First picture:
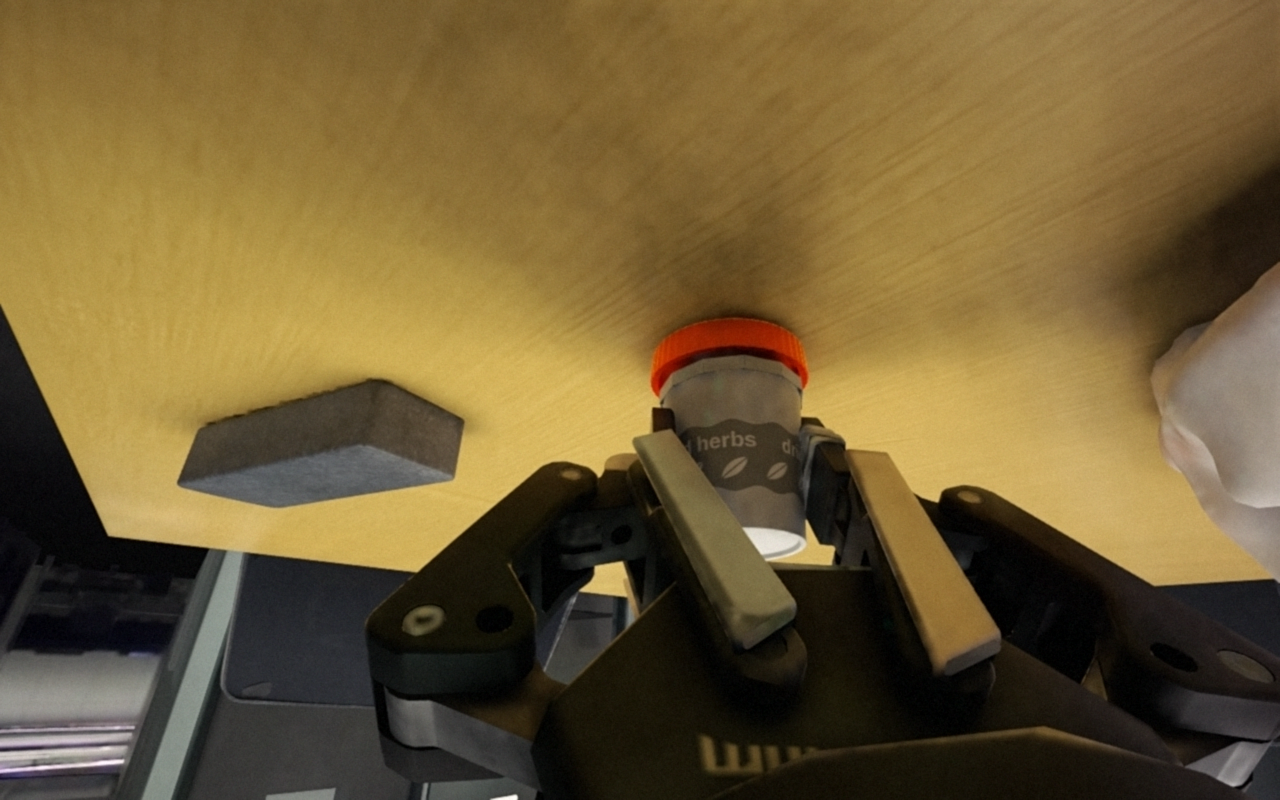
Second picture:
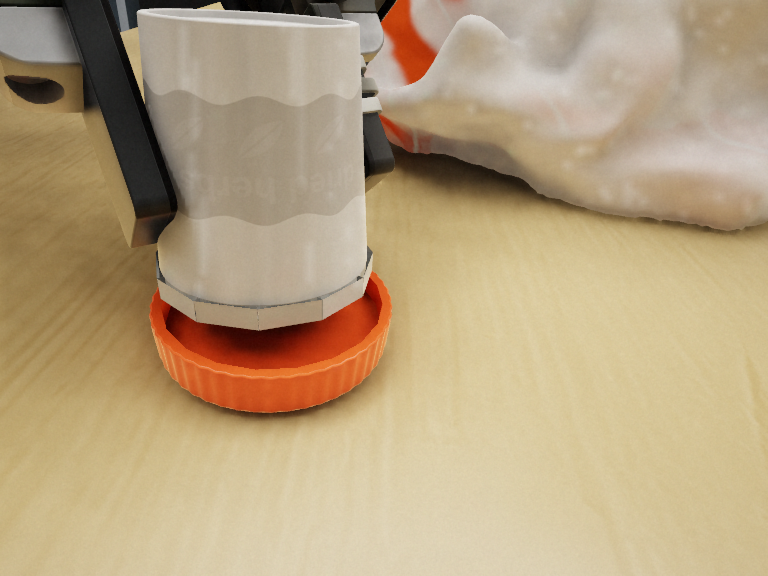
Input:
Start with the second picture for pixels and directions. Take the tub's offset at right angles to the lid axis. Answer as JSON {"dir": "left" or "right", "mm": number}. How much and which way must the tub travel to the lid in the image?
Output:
{"dir": "right", "mm": 2}

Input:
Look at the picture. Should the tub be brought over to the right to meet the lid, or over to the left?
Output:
right

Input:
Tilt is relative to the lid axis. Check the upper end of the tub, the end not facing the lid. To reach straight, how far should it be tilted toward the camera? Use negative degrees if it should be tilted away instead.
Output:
4°

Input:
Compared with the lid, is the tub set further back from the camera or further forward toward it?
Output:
Further back

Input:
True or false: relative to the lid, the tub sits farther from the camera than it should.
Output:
True

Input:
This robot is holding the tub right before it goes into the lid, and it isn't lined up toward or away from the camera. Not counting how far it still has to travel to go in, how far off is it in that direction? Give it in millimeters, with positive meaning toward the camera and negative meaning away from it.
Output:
-3 mm
